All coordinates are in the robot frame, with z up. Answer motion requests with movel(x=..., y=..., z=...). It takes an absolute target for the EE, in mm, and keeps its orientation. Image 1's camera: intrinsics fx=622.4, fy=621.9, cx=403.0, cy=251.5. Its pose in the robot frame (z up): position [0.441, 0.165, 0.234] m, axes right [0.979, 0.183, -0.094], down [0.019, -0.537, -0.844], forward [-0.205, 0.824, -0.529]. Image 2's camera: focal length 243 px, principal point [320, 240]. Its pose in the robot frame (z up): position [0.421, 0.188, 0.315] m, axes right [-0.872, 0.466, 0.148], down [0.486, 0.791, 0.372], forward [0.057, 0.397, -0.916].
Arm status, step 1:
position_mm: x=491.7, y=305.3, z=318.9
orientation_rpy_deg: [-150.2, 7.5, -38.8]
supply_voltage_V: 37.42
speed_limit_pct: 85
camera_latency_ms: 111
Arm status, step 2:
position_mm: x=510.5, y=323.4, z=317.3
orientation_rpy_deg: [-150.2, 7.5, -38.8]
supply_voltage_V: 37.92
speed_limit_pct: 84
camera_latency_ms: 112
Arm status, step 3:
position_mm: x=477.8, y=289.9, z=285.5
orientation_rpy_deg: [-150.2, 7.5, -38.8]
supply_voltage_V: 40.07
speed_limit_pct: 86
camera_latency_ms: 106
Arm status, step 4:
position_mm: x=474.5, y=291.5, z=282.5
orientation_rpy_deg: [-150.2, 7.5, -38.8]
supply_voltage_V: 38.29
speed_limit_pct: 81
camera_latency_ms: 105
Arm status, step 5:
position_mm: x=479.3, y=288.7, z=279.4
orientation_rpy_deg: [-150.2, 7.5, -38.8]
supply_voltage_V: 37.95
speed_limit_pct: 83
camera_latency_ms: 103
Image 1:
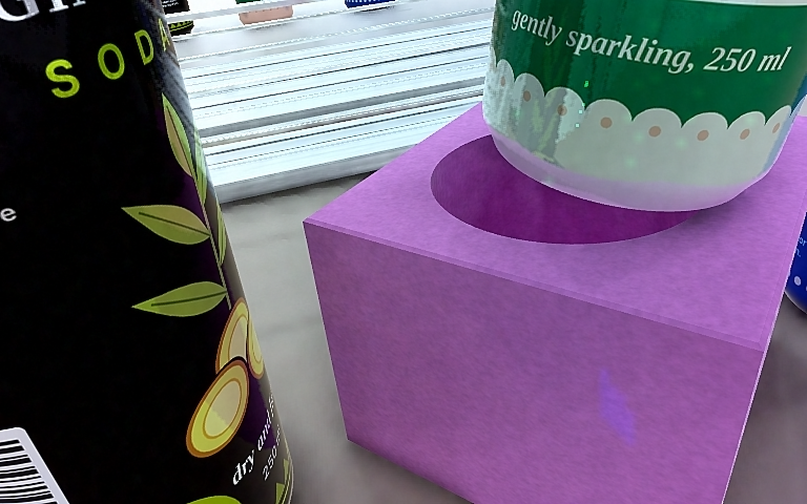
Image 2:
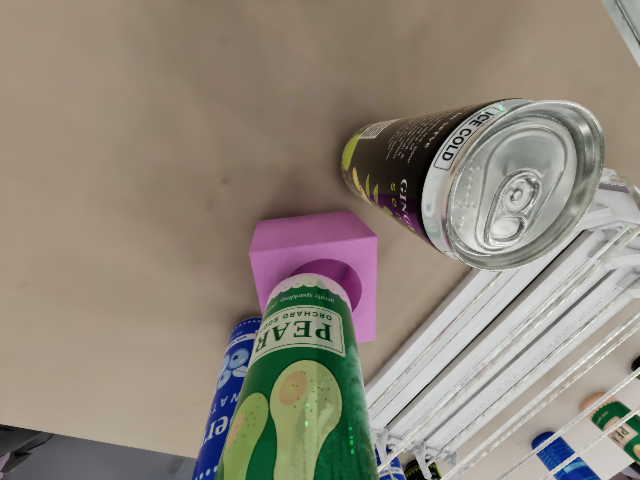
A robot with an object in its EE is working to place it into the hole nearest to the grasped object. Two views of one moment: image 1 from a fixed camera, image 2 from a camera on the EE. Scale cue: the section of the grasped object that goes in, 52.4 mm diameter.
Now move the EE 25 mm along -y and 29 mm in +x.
movel(x=508.3, y=263.7, z=279.4)
